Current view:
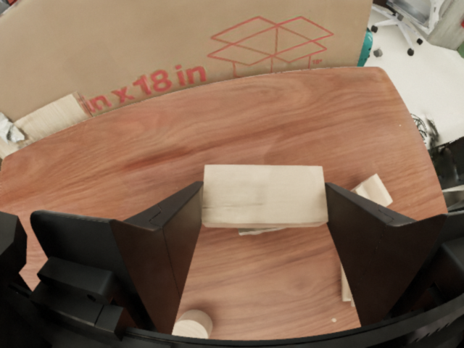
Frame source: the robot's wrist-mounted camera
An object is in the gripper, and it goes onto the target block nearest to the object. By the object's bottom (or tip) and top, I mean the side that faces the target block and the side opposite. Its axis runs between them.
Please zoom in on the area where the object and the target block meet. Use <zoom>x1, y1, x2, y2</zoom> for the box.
<zoom>160, 110, 350, 300</zoom>
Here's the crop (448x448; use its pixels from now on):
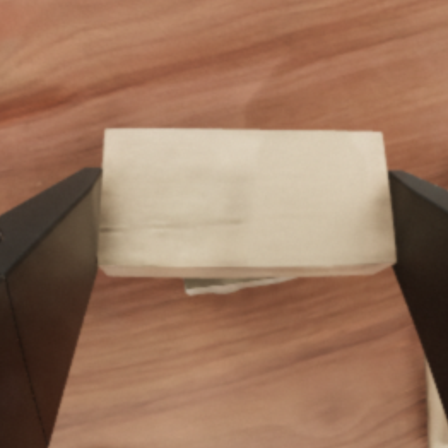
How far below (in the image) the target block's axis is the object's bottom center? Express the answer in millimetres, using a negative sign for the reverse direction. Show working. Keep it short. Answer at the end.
Bottom at (243, 214), target block at (242, 218)
Gap along the axis ≈ 1.5 mm
Pushed straight on, it lands at (242, 215)
Its miss has a component of 3.1 px toward the top of the picture
Scale that way ≈ 4.3 px/mm
Offset = 3.1 / 4.3 = 0.7 mm
Answer: -0.7
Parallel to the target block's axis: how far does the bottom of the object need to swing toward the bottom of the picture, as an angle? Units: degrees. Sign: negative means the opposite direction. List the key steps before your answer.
Bottom at (243, 214)
10 mm back along its center line: (248, 201)
If it were straight, that would be at (248, 205)
The difference has a component of 3.6 px toward the top of the picture
At about 4.71 px/mm, that's 3.6 / 4.71 = 0.8 mm
Its top leans asin(0.8 / 10) = 5° that way, so its bottom points toward the bottom of the picture
Answer: -5
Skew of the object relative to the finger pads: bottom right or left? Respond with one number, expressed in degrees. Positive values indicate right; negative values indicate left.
0
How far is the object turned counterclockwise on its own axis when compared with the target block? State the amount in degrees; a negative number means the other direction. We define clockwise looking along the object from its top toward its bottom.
-8
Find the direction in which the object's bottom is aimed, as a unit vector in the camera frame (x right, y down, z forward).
[0.03, 0.37, 0.93]
